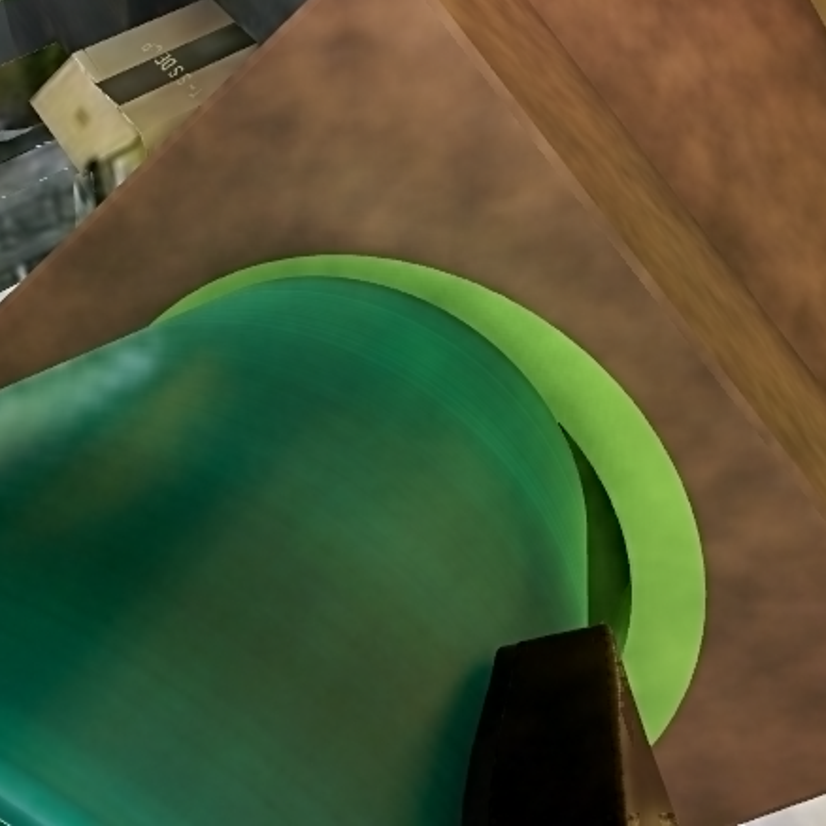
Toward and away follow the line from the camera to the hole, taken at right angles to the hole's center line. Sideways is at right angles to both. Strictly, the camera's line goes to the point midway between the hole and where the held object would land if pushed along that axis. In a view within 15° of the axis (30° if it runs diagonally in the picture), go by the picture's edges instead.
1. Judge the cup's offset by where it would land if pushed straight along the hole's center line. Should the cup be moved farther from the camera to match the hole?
Yes
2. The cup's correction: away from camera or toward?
Away from the camera.
